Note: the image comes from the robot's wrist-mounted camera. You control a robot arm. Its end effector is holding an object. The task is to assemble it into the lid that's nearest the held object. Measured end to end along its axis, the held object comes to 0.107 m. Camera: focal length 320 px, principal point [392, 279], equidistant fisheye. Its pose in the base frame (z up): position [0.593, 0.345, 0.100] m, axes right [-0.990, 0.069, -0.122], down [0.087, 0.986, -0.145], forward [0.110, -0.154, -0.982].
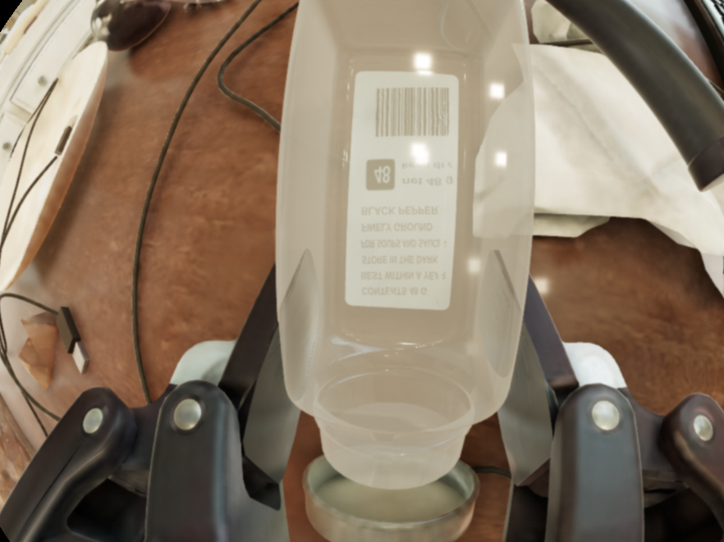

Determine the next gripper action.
Swing the object's rear end 18° away from the camera, pivoting on its leading end. Shift the object 3 mm towards the camera. Then guide it straight in.
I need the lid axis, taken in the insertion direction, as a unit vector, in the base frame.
[0.12, 0.99, -0.01]
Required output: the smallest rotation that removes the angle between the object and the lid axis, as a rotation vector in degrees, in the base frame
[18, -2, 2]
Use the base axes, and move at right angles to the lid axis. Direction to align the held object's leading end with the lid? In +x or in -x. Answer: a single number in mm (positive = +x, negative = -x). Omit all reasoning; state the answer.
-1
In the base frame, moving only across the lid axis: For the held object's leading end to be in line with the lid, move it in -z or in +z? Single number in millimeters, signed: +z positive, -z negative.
3
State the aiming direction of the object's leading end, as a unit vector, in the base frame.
[0.15, 0.94, -0.31]
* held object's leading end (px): [392, 439]
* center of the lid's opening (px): [391, 476]
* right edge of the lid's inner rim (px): [472, 476]
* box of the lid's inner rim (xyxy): [308, 446, 473, 520]
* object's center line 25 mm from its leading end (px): [397, 354]
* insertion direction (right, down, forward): [-0.05, 0.99, -0.13]
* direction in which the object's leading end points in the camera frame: [-0.04, 0.98, 0.18]
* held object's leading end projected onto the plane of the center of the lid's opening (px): [390, 471]
